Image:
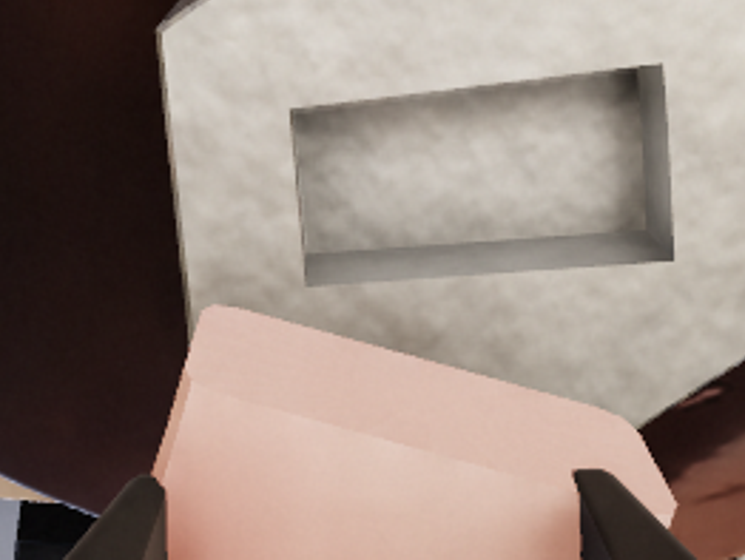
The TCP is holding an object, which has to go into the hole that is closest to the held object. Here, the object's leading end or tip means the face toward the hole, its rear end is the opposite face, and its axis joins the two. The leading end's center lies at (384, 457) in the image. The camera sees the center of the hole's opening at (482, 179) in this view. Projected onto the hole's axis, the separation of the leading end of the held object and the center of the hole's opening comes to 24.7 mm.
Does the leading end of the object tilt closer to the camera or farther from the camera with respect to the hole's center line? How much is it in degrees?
1° farther
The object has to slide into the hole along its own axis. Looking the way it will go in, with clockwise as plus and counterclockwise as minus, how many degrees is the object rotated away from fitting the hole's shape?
+22°
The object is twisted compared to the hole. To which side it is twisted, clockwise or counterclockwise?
Clockwise
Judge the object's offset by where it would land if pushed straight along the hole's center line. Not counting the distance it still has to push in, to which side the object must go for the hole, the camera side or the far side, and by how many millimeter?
To the camera side, 15.0 mm.
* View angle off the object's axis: 26°
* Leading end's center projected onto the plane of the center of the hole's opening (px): (370, 350)
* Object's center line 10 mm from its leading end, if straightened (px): (392, 515)
